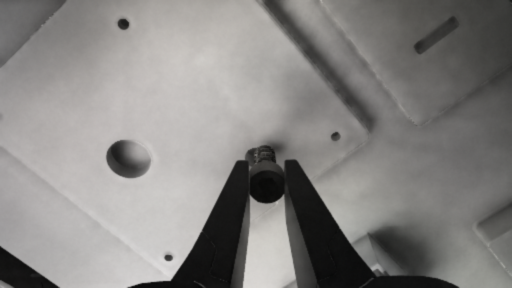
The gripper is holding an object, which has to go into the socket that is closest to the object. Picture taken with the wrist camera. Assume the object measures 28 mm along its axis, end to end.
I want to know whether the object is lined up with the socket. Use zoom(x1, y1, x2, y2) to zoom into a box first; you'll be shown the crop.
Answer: zoom(220, 110, 320, 210)
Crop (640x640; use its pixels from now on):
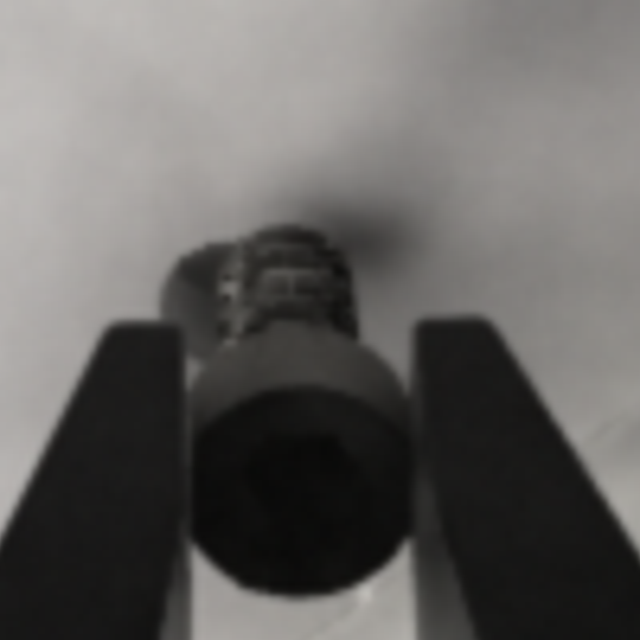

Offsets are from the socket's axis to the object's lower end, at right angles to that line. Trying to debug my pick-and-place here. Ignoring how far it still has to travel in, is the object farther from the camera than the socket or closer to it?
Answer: Closer

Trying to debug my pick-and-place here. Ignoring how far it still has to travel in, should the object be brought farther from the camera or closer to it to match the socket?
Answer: Farther

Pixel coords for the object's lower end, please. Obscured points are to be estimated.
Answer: (284, 283)

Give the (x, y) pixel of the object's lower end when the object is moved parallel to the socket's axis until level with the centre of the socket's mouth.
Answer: (282, 267)

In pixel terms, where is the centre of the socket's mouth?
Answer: (234, 305)

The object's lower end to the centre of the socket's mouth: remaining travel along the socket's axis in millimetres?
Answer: 2.0 mm

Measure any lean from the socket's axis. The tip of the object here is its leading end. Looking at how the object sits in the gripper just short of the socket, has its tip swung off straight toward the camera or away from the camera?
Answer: Its tip has swung 7° away from the camera.

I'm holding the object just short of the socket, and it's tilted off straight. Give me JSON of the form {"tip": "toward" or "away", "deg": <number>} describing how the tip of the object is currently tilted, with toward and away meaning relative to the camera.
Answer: {"tip": "away", "deg": 7}

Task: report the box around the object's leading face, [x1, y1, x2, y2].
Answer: [217, 221, 351, 344]
